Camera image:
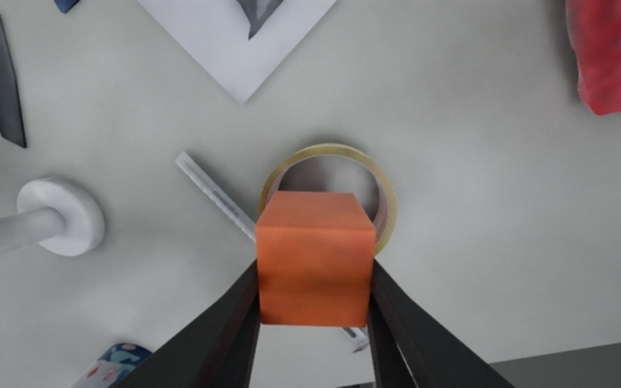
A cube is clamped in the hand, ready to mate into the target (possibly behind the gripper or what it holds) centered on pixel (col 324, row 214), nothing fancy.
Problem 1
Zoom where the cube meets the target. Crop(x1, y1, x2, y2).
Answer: crop(200, 60, 440, 300)
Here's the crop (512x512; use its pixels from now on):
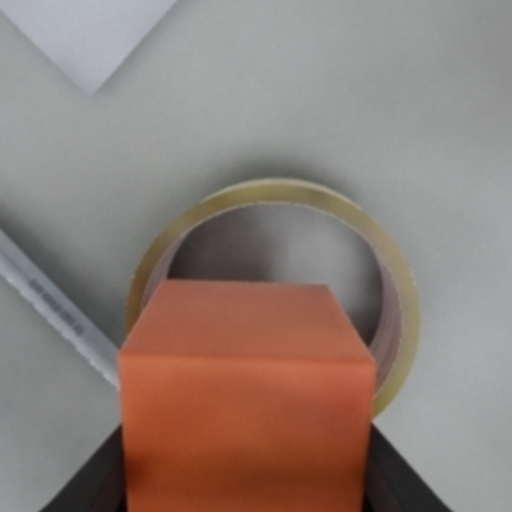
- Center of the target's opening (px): [265, 329]
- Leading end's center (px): [242, 361]
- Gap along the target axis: 4 mm
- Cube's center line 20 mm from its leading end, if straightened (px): [233, 396]
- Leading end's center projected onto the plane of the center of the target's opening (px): [243, 356]
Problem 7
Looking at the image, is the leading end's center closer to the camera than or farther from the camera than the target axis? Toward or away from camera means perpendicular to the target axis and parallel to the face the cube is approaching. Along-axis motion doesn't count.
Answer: Farther
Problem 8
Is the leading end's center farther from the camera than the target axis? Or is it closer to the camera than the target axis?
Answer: Farther
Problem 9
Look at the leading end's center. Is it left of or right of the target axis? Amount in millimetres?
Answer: 5 mm left
